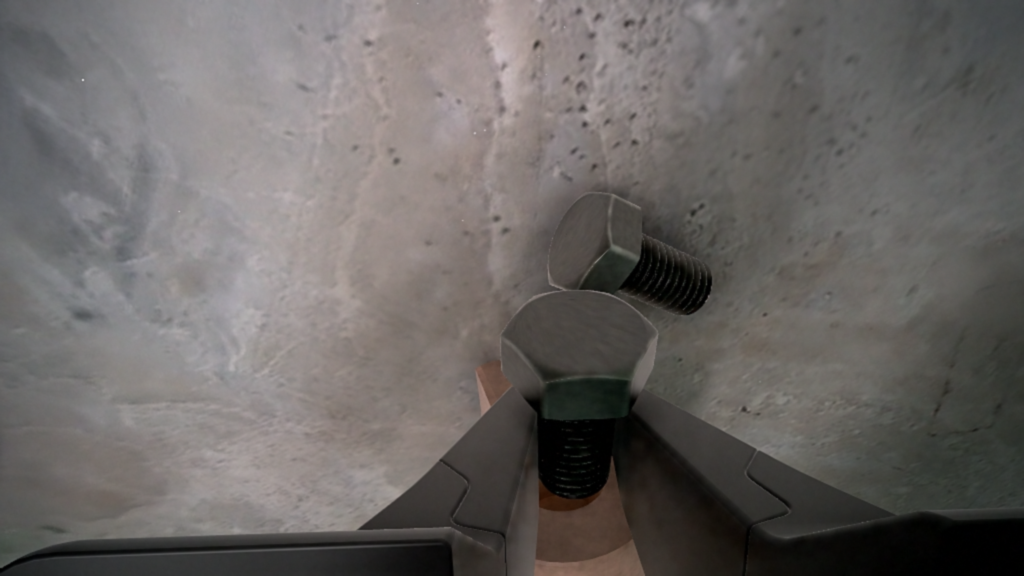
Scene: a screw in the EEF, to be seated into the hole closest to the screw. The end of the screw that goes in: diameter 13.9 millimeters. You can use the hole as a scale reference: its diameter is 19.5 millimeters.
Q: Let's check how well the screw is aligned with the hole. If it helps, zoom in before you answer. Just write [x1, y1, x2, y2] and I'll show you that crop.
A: [410, 206, 780, 576]
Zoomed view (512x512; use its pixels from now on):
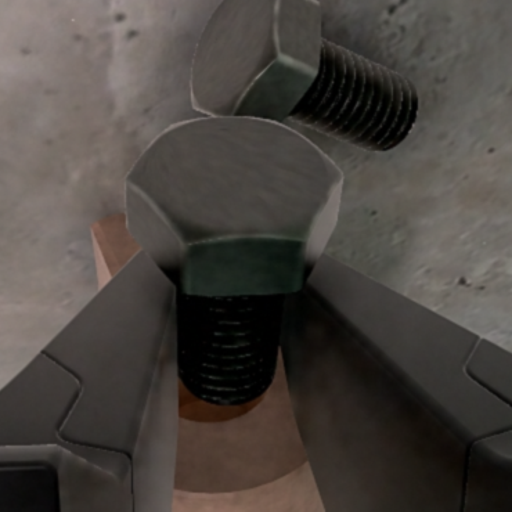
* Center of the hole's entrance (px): [208, 367]
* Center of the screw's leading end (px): [225, 367]
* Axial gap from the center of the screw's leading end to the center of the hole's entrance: 12.2 mm
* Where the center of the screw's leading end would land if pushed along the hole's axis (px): [227, 424]
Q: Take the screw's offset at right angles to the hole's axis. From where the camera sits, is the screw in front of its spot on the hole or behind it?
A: in front
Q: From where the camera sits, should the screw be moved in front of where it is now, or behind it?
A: behind
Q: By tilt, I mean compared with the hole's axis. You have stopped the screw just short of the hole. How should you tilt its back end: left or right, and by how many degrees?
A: Left, 3°
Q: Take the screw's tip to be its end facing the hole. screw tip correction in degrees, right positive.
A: 3
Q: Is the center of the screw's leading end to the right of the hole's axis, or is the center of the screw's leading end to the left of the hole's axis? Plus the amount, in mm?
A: 2.5 mm right
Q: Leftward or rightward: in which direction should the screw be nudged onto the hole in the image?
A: Leftward
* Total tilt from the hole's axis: 3 degrees
